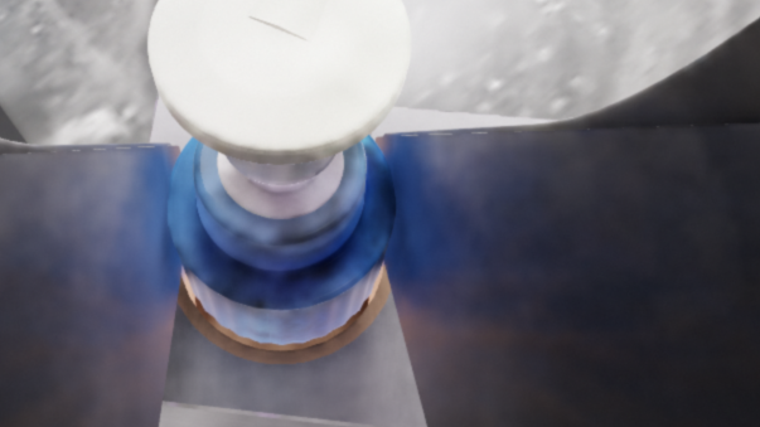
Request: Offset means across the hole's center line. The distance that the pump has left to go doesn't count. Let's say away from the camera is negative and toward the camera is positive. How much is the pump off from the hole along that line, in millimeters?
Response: +2.9 mm

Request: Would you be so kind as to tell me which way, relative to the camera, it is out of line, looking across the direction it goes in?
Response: Toward the camera

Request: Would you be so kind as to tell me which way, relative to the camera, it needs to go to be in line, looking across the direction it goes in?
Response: Away from the camera
